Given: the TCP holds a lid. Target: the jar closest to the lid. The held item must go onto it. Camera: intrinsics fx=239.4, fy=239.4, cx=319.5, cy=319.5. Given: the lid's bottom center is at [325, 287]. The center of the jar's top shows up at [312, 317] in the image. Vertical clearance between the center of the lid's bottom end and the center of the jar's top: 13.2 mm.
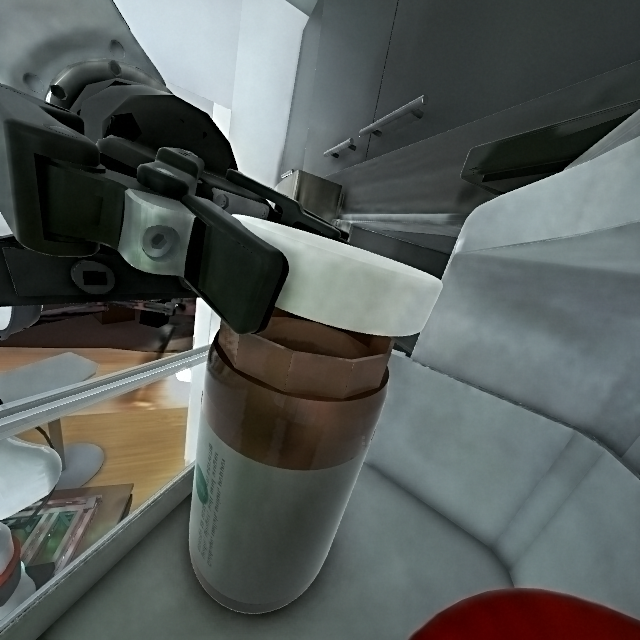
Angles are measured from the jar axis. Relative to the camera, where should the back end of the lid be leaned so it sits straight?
Away from the camera
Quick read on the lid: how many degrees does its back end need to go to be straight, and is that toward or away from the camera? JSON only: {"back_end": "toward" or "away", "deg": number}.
{"back_end": "away", "deg": 3}
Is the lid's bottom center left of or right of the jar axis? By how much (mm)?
2.1 mm right
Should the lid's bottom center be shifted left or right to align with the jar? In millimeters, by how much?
2.1 mm left
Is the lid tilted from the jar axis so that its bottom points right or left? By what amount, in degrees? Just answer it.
3° left
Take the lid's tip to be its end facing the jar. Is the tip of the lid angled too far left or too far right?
Too far left
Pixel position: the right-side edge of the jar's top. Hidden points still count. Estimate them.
[393, 337]
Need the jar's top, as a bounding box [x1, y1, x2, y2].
[223, 292, 394, 361]
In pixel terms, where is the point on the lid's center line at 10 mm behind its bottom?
[333, 262]
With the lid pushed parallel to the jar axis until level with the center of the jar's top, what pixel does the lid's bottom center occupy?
[317, 320]
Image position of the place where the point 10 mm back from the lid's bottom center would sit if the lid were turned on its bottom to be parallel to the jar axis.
[331, 261]
